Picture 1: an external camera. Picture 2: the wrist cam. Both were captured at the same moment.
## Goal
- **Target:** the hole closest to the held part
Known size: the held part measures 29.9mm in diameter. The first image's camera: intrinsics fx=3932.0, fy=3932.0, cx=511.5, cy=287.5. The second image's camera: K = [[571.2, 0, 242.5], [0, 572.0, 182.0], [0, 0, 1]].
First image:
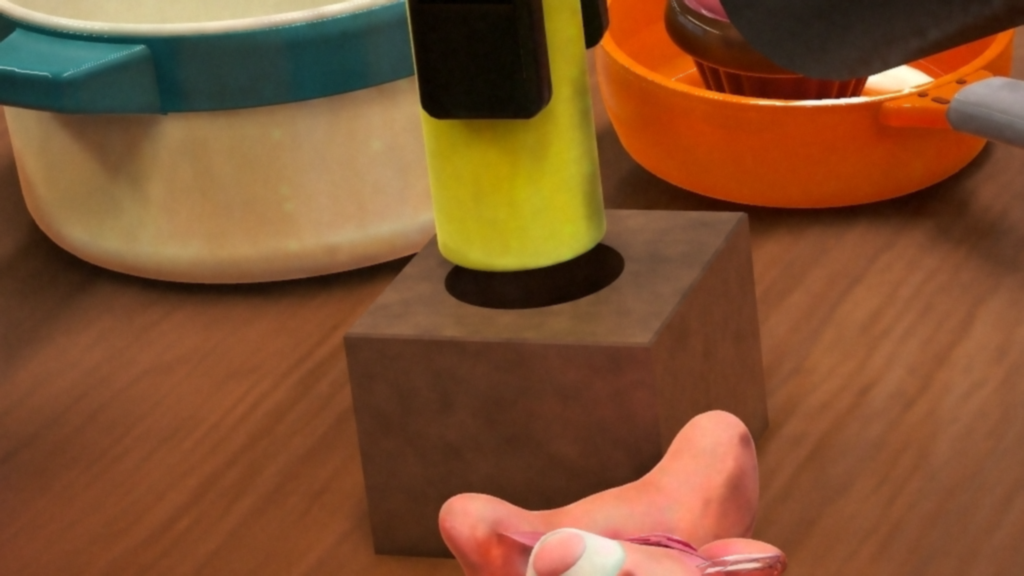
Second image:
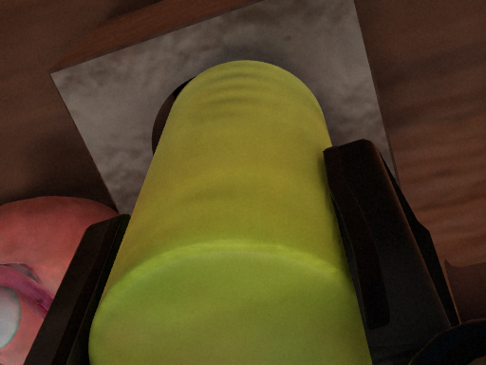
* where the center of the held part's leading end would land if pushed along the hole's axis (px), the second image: (246, 127)
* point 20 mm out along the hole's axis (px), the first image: (521, 167)
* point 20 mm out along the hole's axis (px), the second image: (227, 196)
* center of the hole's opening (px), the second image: (231, 147)
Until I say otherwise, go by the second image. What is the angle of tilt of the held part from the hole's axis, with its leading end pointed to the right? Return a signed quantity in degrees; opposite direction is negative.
0
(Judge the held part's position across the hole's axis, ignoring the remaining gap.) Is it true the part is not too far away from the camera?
Yes
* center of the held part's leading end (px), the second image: (246, 136)
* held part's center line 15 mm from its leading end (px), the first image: (512, 160)
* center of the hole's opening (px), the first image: (534, 272)
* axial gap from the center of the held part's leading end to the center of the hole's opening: 4.6 mm
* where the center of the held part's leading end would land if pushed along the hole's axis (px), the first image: (525, 263)
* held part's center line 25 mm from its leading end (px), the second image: (243, 203)
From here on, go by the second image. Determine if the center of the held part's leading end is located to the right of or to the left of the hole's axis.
right
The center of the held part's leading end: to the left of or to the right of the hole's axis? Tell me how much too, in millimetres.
2.6 mm right
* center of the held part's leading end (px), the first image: (522, 239)
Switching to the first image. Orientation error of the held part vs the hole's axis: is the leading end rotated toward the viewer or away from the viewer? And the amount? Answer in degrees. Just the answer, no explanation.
0°
